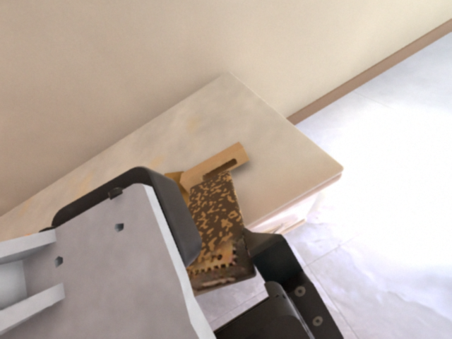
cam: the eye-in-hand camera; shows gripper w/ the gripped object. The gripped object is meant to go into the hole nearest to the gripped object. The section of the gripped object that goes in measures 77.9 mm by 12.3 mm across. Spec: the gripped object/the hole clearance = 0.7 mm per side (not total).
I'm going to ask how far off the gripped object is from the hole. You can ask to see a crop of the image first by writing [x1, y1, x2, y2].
[120, 109, 350, 339]
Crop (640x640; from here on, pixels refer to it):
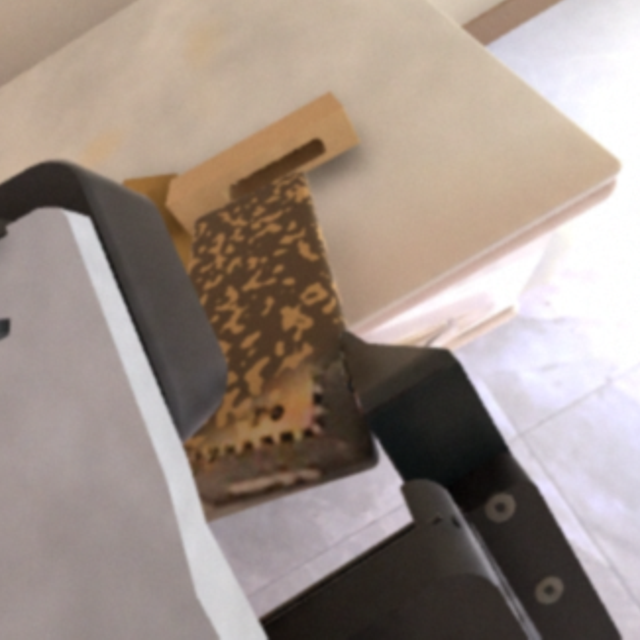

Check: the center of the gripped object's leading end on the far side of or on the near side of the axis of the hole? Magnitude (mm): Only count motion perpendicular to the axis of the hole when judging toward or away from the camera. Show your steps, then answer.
Leading end at (250, 198), hole at (273, 171)
Gap along the axis ≈ 29.3 mm
Pushed straight in, it lands at (247, 177)
Its miss has a component of 0.9 px to the far side
Scale that way ≈ 1.27 px/mm
Offset = 0.9 / 1.27 = 0.7 mm
Final answer: far side, 0.7 mm

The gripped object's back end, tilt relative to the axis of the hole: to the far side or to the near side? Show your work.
If it were straight, the gripped object would be seen about 31° from end-on
It's seen about 37° from end-on
Its back end leans 37 - 31 = 6° to the far side, so its leading end points to the near side
Final answer: far side

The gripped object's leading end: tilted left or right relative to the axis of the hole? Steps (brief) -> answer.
Leading end at (250, 198)
50 mm back along its center line: (253, 255)
If it were straight, that would be at (257, 247)
The difference has a component of 6.0 px left
At about 1.9 px/mm, that's 6.0 / 1.9 = 3.2 mm
Its back end leans asin(3.2 / 50) = 4° that way, so its leading end points right
Final answer: right
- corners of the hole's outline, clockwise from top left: (219, 191), (319, 136), (327, 151), (230, 205)
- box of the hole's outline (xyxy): [219, 136, 327, 205]
